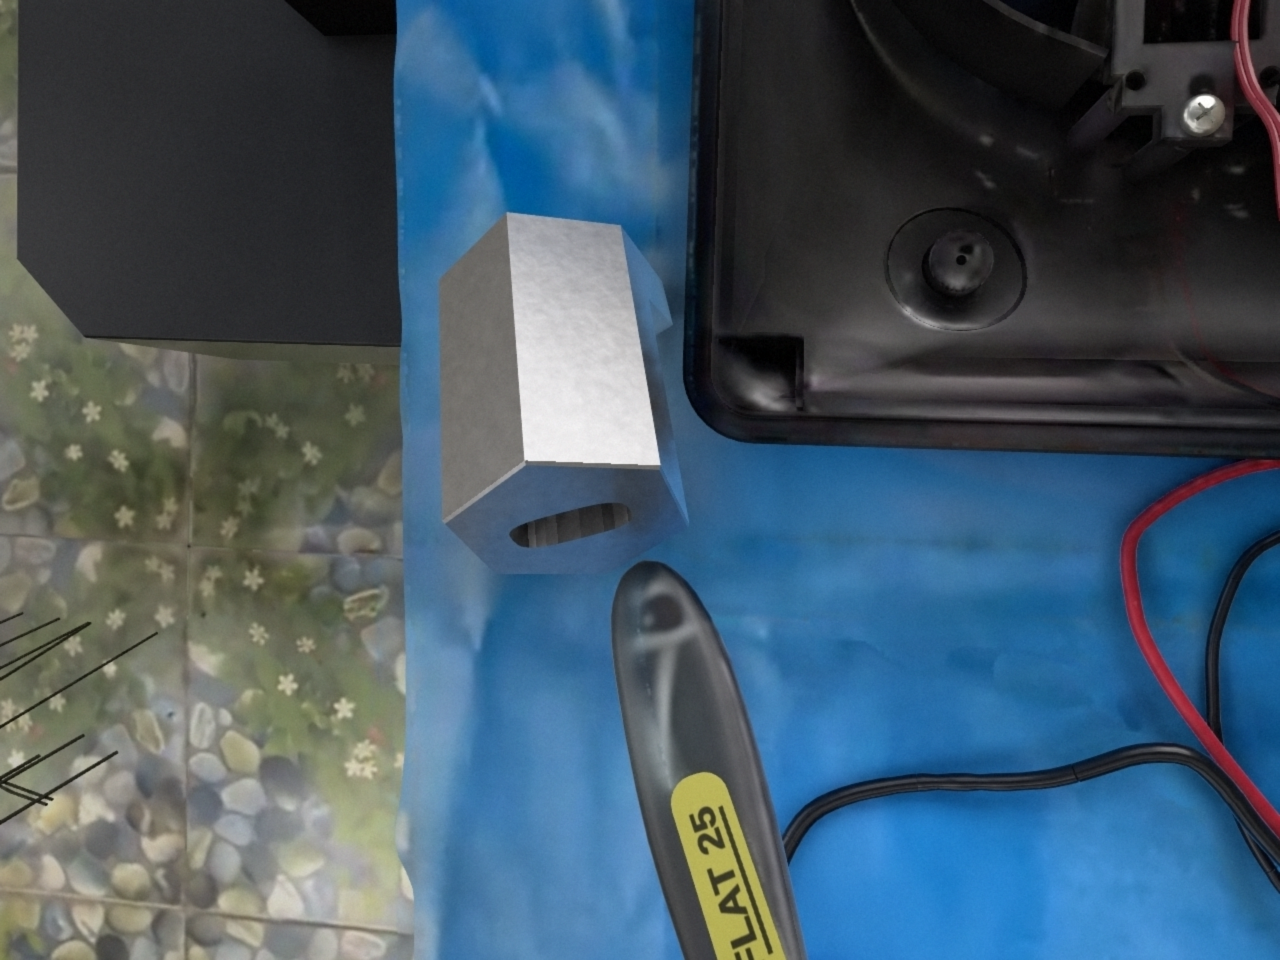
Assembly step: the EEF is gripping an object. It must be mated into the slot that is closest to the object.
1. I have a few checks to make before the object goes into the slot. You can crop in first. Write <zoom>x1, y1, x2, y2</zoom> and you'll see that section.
<zoom>450, 330, 1070, 950</zoom>
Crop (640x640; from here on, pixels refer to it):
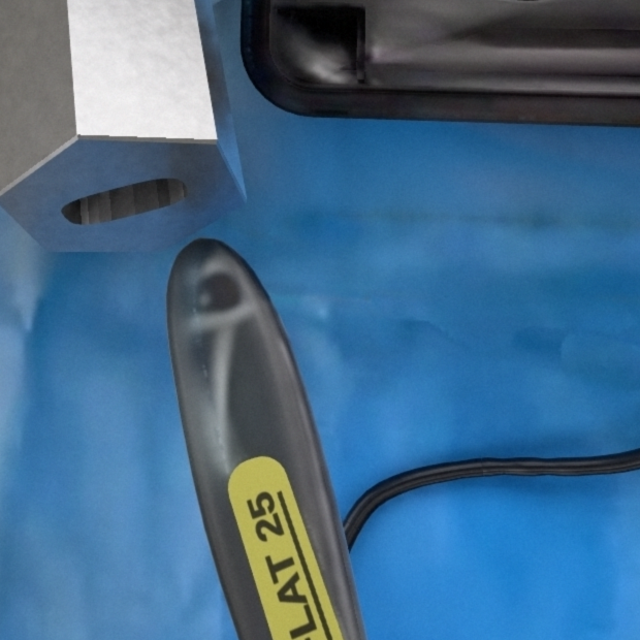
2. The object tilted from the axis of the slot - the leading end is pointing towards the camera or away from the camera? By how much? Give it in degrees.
1 degree away
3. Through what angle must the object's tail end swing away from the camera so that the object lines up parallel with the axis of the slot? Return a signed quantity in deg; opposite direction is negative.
1
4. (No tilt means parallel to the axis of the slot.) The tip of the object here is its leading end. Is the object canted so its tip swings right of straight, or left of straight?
Left
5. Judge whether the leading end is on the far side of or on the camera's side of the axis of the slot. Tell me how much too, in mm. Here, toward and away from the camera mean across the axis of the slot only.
11 mm to the far side
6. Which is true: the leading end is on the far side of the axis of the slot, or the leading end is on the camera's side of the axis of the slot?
Far side
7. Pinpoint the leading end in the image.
(198, 240)
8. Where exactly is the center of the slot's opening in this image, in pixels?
(124, 202)
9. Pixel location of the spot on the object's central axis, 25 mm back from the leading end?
(233, 375)
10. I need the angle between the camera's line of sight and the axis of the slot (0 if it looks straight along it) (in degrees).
61
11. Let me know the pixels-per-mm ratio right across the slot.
6.0
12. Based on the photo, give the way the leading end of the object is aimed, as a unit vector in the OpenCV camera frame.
[-0.23, -0.82, 0.52]
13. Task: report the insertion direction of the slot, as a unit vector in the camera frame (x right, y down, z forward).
[-0.13, -0.84, 0.52]
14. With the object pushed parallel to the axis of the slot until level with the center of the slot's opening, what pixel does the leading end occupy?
(195, 223)
